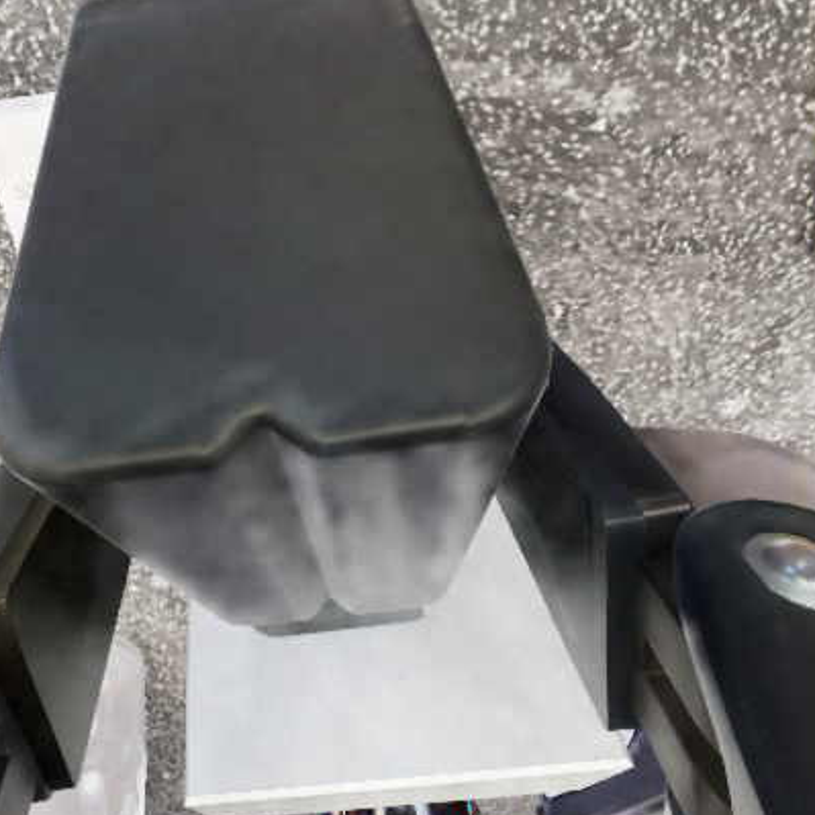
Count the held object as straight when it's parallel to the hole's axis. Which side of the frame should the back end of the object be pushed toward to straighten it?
Right
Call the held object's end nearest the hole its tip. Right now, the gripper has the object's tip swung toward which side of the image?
Right
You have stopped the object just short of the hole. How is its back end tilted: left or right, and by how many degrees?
Left, 2°
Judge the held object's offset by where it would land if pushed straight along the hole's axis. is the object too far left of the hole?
yes
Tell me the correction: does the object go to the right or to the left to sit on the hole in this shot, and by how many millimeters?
To the right, 1.5 millimeters
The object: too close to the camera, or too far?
Too close
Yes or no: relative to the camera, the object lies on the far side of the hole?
No
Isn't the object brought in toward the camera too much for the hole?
Yes
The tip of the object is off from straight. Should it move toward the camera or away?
toward
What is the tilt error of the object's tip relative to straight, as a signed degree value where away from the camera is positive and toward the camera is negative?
+7°
